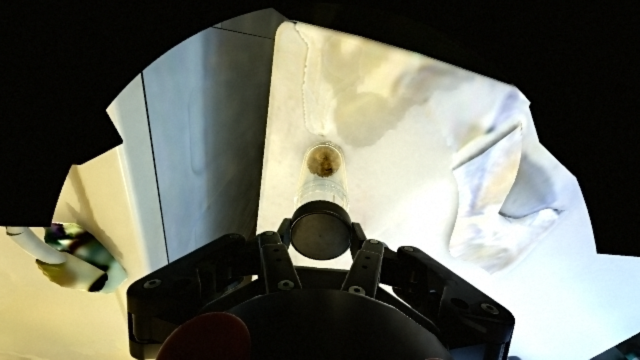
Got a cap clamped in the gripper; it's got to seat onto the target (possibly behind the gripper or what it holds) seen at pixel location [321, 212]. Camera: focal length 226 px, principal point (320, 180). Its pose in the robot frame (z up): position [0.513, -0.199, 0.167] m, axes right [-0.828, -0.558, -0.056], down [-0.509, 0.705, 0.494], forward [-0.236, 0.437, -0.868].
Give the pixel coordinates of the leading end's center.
(321, 225)

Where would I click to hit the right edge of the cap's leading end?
(351, 228)

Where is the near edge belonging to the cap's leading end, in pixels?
(323, 199)

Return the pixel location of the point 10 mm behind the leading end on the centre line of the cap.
(320, 233)

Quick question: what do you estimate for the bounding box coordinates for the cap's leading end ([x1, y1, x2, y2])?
[290, 200, 351, 248]

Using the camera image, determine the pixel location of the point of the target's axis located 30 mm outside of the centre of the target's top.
(318, 239)

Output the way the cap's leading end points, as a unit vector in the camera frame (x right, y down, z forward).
[0.04, -0.45, 0.89]

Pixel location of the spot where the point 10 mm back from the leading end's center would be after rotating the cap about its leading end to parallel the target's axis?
(320, 234)

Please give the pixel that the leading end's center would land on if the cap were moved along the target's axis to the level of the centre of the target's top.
(321, 223)

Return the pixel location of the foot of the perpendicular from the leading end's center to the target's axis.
(320, 214)

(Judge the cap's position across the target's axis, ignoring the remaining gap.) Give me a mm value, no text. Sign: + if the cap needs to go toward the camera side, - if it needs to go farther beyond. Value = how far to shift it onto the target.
11

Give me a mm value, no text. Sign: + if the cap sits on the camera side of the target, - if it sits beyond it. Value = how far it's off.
-11

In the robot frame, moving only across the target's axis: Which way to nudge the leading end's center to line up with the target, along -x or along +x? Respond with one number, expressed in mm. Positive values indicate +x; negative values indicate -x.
7

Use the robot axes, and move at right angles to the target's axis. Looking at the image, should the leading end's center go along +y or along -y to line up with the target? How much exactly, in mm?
-y, 9 mm

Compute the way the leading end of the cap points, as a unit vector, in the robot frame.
[-0.02, 0.05, -1.00]

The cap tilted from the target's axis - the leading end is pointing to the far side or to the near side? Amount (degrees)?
far side, 3°

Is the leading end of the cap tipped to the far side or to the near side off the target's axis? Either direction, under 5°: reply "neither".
neither

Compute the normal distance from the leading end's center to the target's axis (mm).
11 mm

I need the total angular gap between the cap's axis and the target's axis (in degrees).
3°
